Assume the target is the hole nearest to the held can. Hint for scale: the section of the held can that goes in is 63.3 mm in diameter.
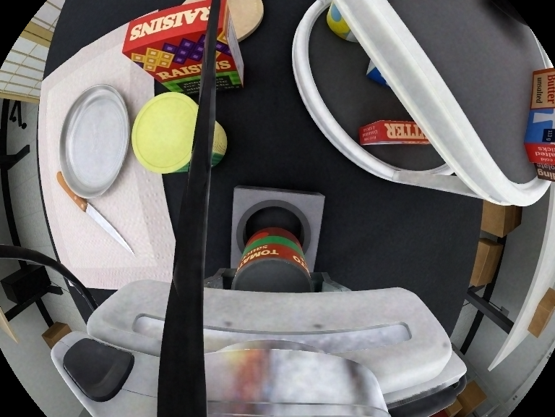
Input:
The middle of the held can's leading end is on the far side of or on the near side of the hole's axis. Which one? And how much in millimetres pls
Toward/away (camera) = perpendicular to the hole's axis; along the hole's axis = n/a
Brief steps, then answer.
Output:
Leading end at (273, 254), hole at (273, 236)
Gap along the axis ≈ 0.9 mm
Pushed straight in, it lands at (273, 254)
Its miss has a component of 17.4 px to the far side
Scale that way ≈ 0.85 px/mm
Offset = 17.4 / 0.85 = 20.5 mm
Final answer: Far side, 20.5 mm
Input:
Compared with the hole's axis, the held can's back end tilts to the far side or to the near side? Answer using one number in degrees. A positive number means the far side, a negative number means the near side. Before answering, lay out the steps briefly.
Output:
If it were straight, the held can would be seen about 24° from end-on
It's seen about 23° from end-on
Its back end leans 24 - 23 = 1° to the near side, so its leading end points to the far side
Final answer: -1
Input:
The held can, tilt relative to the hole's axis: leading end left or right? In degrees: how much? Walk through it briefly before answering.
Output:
Leading end at (273, 254)
50 mm back along its center line: (272, 276)
If it were straight, that would be at (274, 277)
The difference has a component of 1.3 px left
At about 1.13 px/mm, that's 1.3 / 1.13 = 1.2 mm
Its back end leans asin(1.2 / 50) = 1° that way, so its leading end points right
Final answer: Right, 1°
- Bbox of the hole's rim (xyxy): [242, 206, 304, 264]
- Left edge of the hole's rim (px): (242, 238)
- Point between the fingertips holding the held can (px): (272, 279)
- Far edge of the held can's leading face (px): (274, 279)
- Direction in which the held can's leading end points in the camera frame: [-0.01, -0.19, 0.98]
